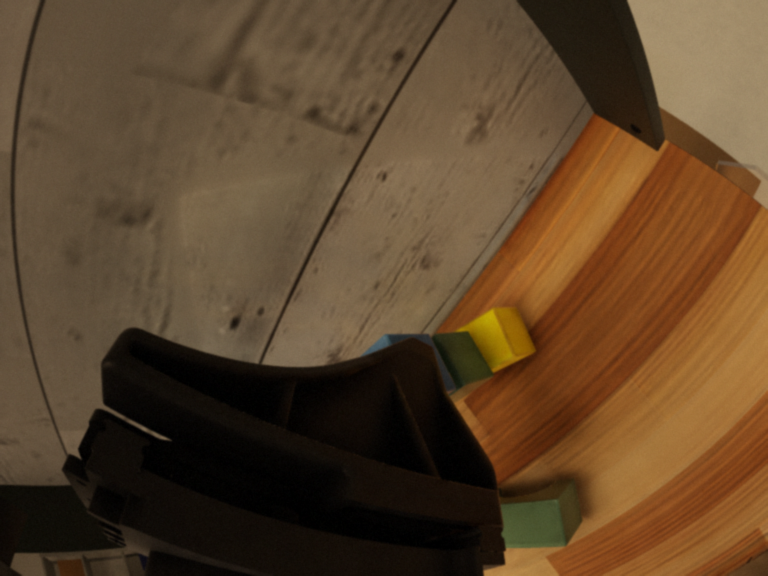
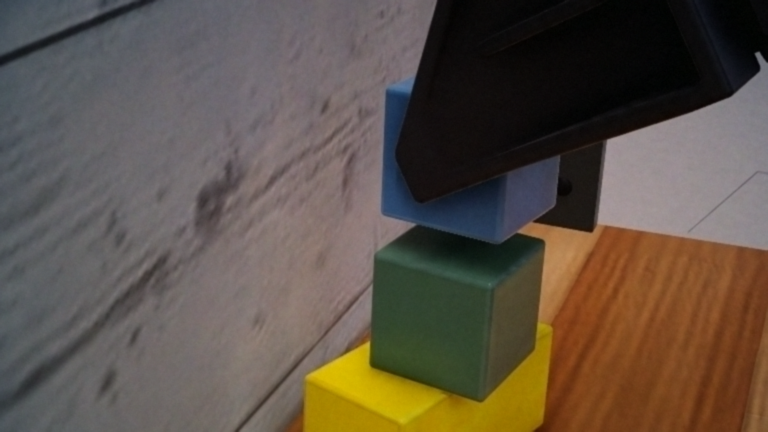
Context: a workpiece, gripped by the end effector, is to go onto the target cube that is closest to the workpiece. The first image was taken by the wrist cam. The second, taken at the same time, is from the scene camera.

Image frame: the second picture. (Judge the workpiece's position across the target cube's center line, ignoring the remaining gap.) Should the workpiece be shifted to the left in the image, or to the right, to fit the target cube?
It should be shifted to the left.
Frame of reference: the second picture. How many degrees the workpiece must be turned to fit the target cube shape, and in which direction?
2° counterclockwise
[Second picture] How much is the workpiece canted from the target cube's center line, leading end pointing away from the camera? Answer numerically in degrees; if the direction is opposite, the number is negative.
-2
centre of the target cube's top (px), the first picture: [430, 373]
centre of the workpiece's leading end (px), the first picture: [422, 375]
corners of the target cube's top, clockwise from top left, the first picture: [399, 363], [435, 332], [465, 384], [424, 413]
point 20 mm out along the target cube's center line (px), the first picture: [401, 379]
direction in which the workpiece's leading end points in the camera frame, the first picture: [0.71, 0.09, 0.70]
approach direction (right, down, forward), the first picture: [0.72, 0.05, 0.69]
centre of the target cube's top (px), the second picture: [461, 244]
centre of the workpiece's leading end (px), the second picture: [469, 211]
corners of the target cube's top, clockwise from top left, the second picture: [371, 251], [433, 209], [548, 238], [493, 285]
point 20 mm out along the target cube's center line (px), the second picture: [467, 160]
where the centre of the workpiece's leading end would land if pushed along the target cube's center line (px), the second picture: [466, 243]
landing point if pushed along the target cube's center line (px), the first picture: [432, 373]
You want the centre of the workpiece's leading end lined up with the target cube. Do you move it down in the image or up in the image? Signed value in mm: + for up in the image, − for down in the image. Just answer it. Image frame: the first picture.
0
